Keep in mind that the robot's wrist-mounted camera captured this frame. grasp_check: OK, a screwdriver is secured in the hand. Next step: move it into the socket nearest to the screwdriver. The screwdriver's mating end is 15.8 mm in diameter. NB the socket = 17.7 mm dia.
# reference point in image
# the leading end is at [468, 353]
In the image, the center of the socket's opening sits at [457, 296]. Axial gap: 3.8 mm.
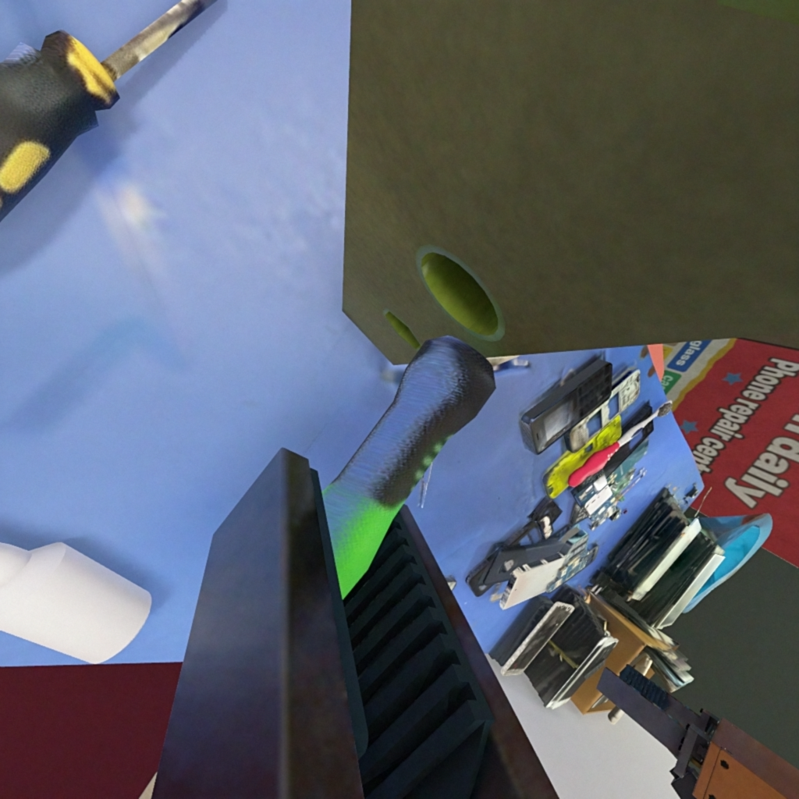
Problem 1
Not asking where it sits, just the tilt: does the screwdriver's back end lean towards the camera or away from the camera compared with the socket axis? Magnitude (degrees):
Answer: Away, 4 deg
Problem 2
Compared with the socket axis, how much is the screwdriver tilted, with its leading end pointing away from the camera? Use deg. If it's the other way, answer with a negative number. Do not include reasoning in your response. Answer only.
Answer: -4
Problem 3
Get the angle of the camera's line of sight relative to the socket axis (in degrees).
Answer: 68 deg
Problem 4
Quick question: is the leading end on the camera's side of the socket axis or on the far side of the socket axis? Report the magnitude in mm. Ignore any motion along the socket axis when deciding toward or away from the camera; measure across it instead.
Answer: Far side, 5.8 mm
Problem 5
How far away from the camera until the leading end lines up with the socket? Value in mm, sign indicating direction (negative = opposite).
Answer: -5.8
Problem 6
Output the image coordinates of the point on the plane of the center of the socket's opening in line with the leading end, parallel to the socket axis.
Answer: [482, 339]
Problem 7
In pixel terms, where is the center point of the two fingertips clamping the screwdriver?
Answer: [319, 522]
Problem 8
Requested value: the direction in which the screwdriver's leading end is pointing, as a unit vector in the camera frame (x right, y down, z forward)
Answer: [0.58, -0.81, -0.01]
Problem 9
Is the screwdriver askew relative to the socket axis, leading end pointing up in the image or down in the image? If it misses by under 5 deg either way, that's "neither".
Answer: Up
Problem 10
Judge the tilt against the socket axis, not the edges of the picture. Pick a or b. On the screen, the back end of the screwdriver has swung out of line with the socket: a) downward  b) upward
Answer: a
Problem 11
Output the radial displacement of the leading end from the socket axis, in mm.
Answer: 10.3 mm
